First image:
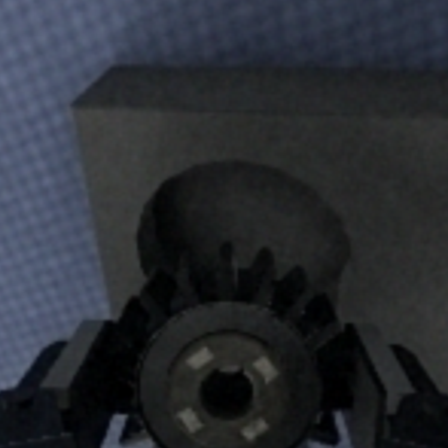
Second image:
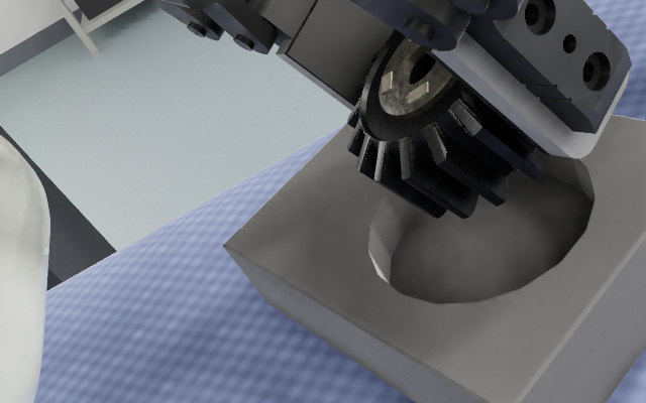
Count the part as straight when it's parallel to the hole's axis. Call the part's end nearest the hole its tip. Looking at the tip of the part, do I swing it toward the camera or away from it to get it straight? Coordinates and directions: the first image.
Toward
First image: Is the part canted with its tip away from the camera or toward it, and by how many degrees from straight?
Tip away from the camera, 23°
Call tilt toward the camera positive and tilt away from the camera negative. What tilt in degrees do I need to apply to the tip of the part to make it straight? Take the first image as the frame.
+23°
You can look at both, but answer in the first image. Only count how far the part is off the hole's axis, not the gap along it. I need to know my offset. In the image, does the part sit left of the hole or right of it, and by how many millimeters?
Right of it, 3.8 mm
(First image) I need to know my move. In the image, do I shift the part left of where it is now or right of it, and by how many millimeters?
Left of it, 3.8 mm
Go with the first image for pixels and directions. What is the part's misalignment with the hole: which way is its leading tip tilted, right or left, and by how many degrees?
Left, 5 degrees
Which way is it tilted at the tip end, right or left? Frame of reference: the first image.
left
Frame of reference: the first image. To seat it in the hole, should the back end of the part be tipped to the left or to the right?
left
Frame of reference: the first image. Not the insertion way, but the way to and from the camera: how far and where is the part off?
13.3 mm too far from the camera
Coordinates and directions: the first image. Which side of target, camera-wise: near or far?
Far.
